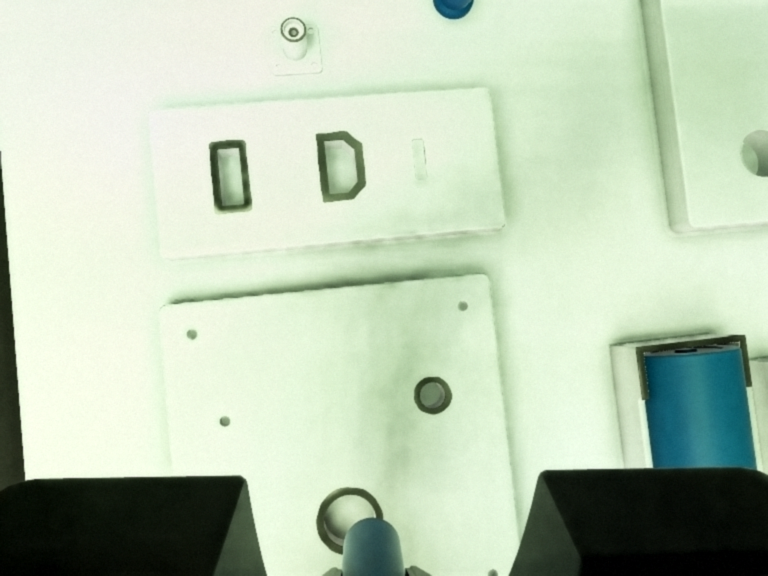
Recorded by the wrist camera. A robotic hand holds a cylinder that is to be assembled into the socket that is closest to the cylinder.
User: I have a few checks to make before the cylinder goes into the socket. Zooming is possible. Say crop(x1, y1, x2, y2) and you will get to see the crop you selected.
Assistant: crop(240, 416, 400, 576)
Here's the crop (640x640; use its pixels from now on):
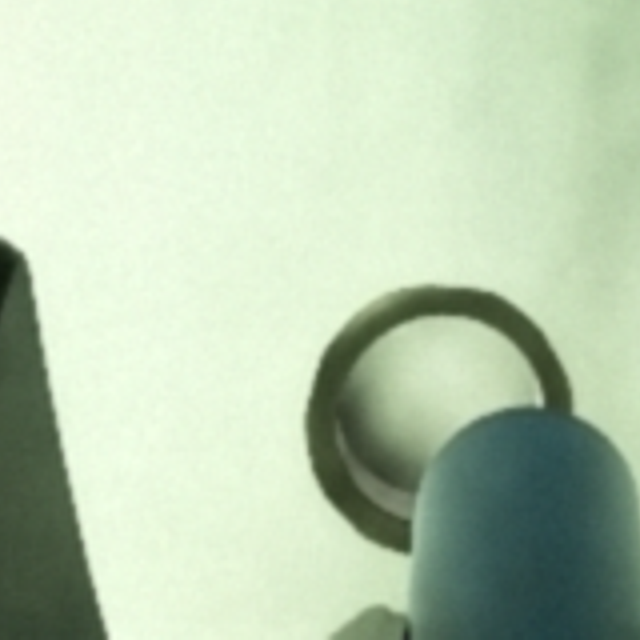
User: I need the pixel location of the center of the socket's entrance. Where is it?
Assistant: (441, 421)
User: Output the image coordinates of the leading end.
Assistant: (528, 518)
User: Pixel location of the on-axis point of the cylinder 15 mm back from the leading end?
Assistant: (531, 604)
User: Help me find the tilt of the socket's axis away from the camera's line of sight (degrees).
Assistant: 17 deg
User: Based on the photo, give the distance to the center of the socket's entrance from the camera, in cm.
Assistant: 22.0 cm
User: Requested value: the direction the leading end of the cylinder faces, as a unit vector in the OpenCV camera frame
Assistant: [-0.03, 0.04, 1.00]
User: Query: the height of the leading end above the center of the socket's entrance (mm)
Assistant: 29.0 mm
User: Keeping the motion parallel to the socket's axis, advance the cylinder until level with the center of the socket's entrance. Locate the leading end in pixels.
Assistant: (498, 396)
